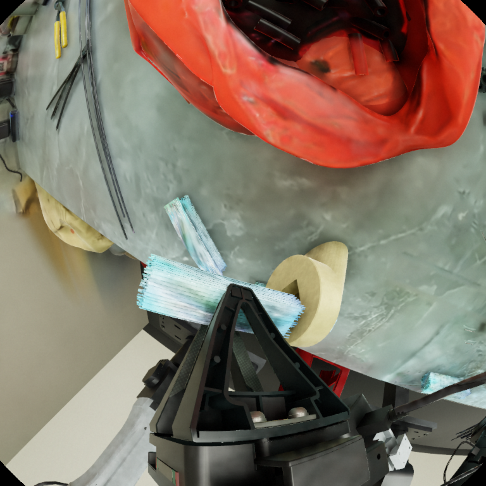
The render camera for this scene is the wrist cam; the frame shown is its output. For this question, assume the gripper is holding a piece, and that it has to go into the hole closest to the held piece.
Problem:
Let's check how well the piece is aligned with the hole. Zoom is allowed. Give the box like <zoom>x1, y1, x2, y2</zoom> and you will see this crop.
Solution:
<zoom>120, 170, 360, 410</zoom>
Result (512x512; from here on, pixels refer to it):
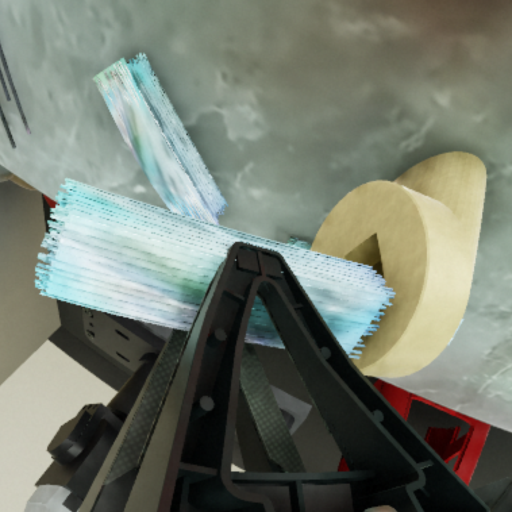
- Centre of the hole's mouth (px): [354, 274]
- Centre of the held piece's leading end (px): [367, 313]
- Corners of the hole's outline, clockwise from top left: [328, 267], [376, 231], [385, 282], [333, 315]
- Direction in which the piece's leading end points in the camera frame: [0.87, 0.32, 0.38]
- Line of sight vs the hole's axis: 53 deg
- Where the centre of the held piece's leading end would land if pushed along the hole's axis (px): [370, 314]
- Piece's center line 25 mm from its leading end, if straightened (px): [302, 300]
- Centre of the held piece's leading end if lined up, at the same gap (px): [351, 273]

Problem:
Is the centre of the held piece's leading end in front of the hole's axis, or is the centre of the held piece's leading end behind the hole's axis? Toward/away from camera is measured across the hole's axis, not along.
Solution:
In front

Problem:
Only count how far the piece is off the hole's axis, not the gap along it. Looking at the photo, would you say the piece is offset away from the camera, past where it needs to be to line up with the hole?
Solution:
No

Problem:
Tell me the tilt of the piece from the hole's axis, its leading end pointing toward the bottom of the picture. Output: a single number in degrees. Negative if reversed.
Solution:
-1

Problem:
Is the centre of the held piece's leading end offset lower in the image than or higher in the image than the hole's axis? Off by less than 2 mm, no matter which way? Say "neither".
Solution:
Lower

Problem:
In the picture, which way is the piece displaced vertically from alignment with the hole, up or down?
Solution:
Down

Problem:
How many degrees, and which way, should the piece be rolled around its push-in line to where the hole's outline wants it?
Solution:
29° clockwise.

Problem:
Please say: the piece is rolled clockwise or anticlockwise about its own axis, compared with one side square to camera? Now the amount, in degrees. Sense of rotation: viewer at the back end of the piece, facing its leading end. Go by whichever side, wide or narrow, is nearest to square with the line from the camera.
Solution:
31 deg clockwise

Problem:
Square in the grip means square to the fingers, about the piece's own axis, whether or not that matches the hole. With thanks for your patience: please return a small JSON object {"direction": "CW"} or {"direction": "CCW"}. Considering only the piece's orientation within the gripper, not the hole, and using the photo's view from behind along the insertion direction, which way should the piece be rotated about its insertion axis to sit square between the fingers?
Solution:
{"direction": "CW"}

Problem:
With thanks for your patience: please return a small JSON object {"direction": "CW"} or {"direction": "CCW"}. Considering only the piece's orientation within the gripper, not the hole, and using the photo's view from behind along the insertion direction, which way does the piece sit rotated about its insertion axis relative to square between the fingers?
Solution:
{"direction": "CCW"}
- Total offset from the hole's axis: 17.8 mm
